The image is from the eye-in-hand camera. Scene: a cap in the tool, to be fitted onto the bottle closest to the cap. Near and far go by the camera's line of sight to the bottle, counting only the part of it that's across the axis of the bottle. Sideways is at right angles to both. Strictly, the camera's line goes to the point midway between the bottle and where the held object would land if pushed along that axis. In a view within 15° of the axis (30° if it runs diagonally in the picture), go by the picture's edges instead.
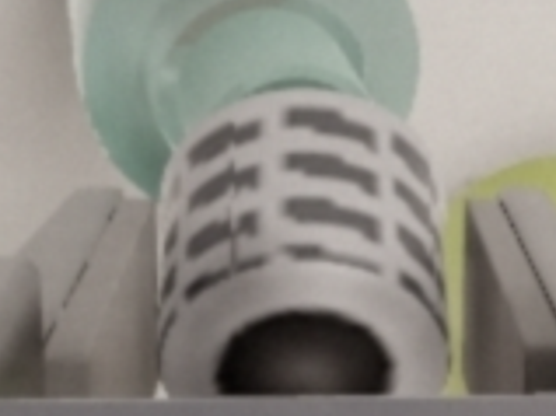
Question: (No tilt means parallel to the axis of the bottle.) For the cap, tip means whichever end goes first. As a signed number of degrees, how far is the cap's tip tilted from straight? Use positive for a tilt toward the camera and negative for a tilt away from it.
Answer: +13°
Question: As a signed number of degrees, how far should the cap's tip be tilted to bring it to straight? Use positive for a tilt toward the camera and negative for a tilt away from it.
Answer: -13°
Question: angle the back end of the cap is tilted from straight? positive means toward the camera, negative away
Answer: -13°
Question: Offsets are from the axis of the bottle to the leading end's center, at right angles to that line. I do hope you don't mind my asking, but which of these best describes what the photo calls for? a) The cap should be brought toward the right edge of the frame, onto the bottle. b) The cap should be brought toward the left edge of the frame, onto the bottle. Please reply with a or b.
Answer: a
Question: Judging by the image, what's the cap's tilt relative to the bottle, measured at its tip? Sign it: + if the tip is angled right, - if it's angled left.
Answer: 14°
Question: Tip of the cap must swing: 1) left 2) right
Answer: 1
